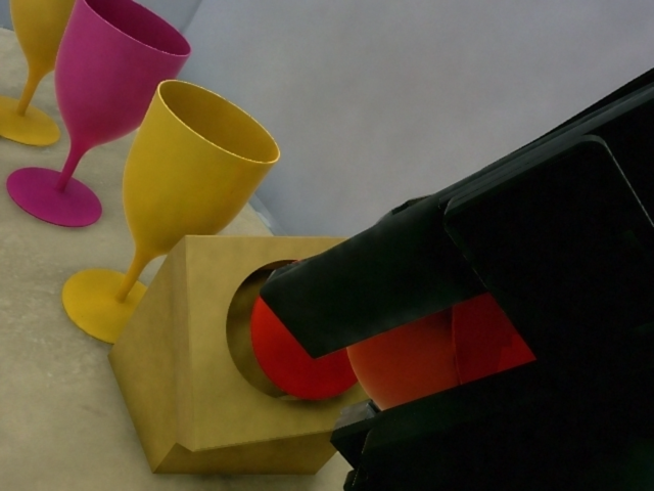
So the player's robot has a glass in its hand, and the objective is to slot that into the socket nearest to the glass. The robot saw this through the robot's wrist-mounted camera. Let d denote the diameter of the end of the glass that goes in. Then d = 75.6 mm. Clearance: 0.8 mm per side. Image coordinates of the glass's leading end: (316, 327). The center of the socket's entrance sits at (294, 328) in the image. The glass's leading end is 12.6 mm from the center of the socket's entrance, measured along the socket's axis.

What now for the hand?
Swing the glass's tail end 5° up in the image, pivoting on its leading end. Shift the glass 1.7 mm up in the image and 7.9 mm towards the camera. Then guide it straight in.

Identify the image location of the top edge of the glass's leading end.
(307, 258)

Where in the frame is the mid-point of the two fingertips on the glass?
(488, 296)

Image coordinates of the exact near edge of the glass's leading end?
(250, 338)

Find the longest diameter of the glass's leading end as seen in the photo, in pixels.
141 px

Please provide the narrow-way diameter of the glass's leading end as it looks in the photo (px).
126 px

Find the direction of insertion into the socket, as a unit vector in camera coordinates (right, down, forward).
[-0.42, 0.19, 0.88]

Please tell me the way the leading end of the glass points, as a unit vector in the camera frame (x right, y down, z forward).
[-0.43, 0.11, 0.89]

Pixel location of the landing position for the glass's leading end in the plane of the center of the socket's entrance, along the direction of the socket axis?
(307, 329)

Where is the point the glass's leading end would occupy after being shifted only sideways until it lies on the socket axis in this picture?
(302, 326)
